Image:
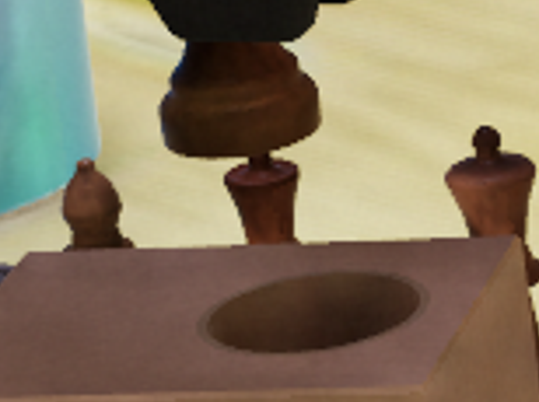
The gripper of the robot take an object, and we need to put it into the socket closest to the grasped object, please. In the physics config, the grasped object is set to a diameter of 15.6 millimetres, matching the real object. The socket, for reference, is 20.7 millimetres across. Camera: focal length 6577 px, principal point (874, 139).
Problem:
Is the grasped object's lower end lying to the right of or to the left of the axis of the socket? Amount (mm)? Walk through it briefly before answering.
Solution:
Lower end at (243, 134), socket at (313, 312)
Gap along the axis ≈ 15.4 mm
Pushed straight in, it lands at (264, 282)
Its miss has a component of 44.3 px to the left
Scale that way ≈ 10.4 px/mm
Offset = 44.3 / 10.4 = 4.3 mm
So: 4.3 mm left
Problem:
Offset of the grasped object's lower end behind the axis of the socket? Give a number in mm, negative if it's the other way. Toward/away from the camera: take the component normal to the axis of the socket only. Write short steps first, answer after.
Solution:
Lower end at (243, 134), socket at (313, 312)
Gap along the axis ≈ 15.4 mm
Pushed straight in, it lands at (264, 282)
Its miss has a component of 36.9 px away from the viewer
Scale that way ≈ 3.54 px/mm
Offset = 36.9 / 3.54 = 10.4 mm
So: 10.4
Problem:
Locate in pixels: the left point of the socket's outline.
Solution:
(206, 328)
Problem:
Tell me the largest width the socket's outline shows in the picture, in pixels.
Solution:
215
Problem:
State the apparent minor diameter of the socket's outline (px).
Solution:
74
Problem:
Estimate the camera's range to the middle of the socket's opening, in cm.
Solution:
63.3 cm
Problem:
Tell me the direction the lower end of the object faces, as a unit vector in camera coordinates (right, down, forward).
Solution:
[0.11, 0.94, 0.31]
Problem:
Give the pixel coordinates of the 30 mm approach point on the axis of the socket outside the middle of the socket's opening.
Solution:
(272, 17)
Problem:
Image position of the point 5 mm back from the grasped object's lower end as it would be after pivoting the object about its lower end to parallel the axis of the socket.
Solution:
(236, 85)
